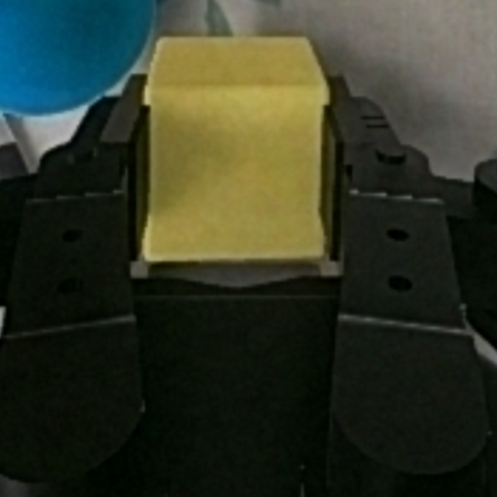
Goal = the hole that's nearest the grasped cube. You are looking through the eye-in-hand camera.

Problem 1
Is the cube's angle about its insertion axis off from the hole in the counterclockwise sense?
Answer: Yes.
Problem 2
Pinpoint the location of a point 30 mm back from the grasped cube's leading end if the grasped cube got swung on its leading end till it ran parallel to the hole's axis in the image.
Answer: x=235, y=85
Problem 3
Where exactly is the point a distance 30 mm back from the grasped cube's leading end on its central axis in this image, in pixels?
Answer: x=235, y=85
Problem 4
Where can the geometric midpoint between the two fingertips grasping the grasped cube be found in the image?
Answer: x=236, y=127
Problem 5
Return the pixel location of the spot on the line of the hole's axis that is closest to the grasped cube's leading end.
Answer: x=234, y=260
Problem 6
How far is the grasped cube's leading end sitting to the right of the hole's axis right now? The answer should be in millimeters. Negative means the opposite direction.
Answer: -1
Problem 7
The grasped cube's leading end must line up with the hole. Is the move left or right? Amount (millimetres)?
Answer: Right, 1 mm
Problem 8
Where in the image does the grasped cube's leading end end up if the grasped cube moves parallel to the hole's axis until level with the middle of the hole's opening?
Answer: x=231, y=268
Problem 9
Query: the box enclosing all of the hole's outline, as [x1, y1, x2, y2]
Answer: [119, 262, 342, 397]
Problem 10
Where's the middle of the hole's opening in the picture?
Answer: x=233, y=320
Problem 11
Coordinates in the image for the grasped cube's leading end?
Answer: x=233, y=214
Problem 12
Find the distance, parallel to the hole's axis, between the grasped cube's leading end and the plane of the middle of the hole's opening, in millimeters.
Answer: 13 mm
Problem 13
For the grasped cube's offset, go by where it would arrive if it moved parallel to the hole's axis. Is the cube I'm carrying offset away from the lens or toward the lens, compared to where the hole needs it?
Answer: It's offset away from the lens.
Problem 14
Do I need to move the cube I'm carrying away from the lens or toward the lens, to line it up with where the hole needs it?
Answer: I need to move it toward the lens.
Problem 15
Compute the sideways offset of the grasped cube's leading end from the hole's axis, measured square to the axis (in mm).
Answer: 17 mm
